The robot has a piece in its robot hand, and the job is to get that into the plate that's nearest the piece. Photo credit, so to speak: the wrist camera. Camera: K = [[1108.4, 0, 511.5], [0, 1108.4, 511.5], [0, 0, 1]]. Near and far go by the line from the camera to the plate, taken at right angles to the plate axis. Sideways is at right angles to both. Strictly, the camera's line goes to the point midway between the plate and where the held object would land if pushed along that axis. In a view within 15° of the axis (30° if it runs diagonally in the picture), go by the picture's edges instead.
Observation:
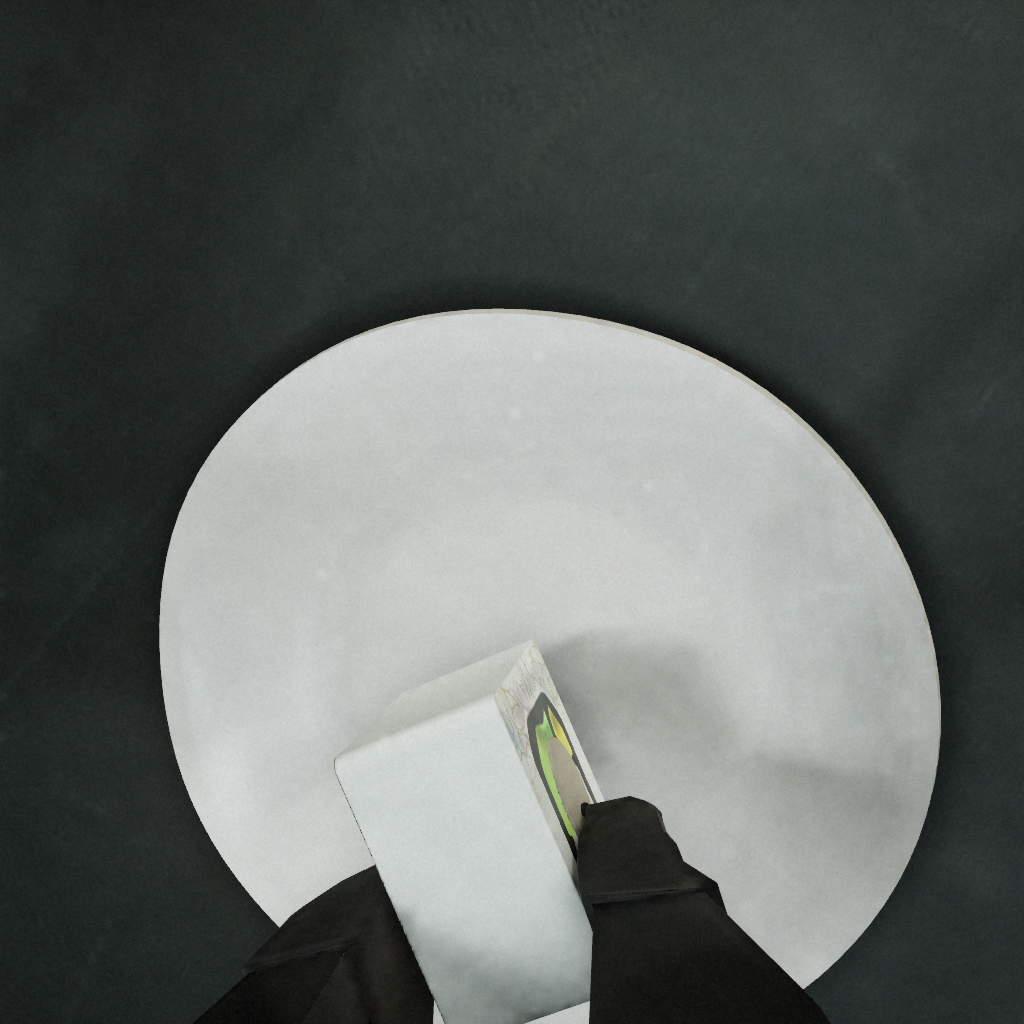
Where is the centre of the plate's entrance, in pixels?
(512, 711)
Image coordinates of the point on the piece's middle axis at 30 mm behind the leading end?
(484, 854)
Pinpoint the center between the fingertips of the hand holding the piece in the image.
(508, 829)
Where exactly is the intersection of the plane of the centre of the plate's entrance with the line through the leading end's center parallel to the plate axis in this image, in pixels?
(527, 763)
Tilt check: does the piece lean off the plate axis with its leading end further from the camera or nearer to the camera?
Further
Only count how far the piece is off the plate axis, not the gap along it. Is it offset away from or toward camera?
Away
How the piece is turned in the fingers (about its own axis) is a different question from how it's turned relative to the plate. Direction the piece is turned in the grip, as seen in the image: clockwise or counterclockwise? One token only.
counterclockwise
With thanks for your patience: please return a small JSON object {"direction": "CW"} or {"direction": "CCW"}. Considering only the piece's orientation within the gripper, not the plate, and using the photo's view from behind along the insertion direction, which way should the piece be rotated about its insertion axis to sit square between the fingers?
{"direction": "CW"}
